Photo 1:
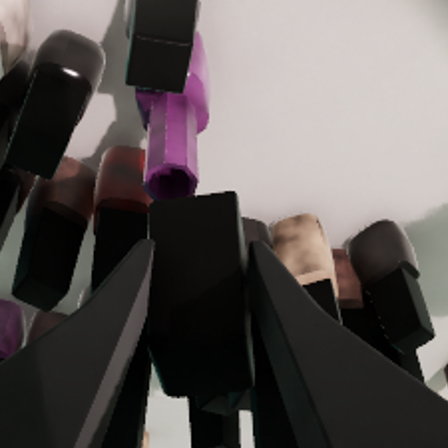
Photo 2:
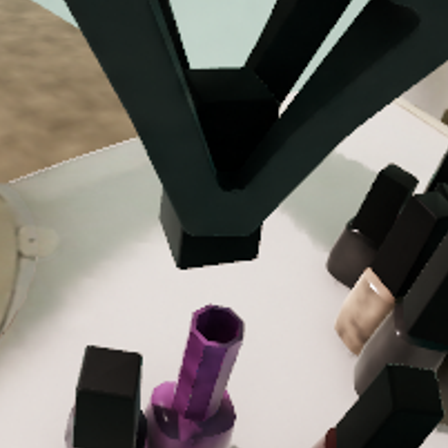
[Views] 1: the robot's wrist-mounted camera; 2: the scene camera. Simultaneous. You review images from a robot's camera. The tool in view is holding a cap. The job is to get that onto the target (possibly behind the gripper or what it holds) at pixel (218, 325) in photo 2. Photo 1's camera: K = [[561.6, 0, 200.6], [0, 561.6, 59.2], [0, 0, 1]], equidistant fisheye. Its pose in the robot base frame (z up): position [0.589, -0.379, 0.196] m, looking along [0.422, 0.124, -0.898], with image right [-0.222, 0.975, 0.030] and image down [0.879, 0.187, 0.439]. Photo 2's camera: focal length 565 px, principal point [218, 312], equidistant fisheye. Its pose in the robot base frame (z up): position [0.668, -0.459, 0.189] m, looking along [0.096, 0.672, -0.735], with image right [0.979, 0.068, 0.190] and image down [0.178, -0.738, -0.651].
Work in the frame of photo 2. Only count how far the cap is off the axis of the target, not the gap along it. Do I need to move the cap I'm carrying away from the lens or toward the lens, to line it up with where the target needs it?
I need to move it toward the lens.
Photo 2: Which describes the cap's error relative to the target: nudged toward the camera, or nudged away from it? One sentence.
It's nudged away from the camera.
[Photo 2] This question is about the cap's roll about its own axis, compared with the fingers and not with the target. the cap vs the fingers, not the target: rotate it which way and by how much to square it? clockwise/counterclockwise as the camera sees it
clockwise, 10°
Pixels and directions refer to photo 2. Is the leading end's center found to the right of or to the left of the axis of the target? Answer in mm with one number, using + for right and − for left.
-8.3
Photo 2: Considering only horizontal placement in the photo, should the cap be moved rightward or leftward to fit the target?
It should be moved rightward.
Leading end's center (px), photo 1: [199, 230]
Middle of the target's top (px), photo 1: [170, 184]
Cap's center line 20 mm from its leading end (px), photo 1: [200, 292]
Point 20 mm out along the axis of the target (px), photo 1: [169, 236]
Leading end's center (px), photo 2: [207, 235]
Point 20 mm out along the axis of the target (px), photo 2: [234, 272]
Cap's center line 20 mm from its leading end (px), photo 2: [216, 166]
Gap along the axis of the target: 24.8 mm
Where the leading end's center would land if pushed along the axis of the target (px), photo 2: [190, 305]
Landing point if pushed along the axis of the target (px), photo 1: [196, 165]
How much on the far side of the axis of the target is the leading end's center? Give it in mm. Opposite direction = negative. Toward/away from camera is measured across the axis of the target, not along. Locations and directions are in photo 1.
-6.5
